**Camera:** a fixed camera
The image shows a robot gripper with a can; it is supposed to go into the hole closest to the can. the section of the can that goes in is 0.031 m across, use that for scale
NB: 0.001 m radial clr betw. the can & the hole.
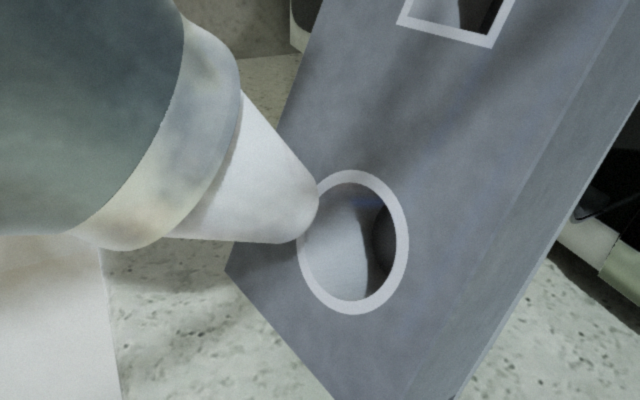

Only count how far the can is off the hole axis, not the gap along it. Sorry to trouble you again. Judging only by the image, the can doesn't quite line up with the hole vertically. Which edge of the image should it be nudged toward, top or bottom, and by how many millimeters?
Bottom, 8.1 mm
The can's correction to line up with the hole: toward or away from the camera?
Away
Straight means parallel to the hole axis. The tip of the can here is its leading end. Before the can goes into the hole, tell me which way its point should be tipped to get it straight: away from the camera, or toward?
Toward
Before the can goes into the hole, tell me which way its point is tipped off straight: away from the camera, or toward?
Away
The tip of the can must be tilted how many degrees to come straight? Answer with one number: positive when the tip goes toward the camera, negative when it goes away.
+9.0°
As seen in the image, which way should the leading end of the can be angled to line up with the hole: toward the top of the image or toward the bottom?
top
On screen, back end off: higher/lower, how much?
Higher, 14.7°
